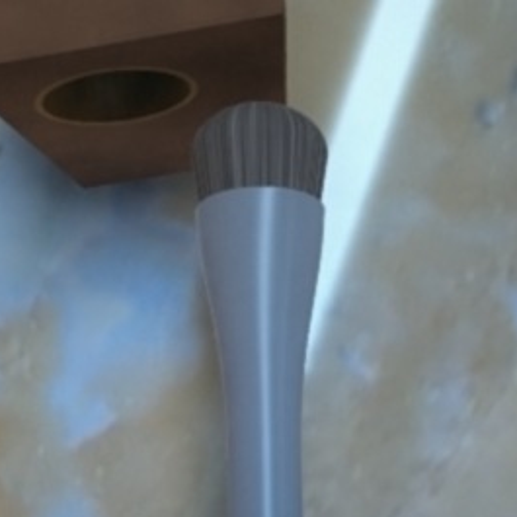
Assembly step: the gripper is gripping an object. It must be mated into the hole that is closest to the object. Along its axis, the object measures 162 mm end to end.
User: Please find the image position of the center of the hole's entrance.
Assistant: (117, 98)
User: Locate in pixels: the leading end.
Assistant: (258, 111)
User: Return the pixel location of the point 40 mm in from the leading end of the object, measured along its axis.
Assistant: (264, 430)
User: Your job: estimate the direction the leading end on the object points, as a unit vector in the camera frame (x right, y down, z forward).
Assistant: [-0.02, -0.99, 0.16]
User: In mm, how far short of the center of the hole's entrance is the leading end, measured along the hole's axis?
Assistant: 5.5 mm
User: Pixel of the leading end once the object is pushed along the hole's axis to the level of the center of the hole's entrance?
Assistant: (251, 67)
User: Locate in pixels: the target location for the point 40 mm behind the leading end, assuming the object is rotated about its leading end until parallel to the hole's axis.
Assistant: (309, 427)
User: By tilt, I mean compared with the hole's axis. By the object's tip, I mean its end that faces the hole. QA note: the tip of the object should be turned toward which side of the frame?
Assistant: Left
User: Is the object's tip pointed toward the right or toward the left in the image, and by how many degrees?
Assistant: Toward the right, 9°
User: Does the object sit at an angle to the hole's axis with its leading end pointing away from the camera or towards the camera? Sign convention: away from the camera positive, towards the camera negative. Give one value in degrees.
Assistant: 11
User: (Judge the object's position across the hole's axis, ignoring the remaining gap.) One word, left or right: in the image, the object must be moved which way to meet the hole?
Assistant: left
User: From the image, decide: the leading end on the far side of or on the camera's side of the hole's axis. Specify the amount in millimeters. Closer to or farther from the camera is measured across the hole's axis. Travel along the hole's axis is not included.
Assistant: camera's side, 3.7 mm
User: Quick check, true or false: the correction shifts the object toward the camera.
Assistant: False
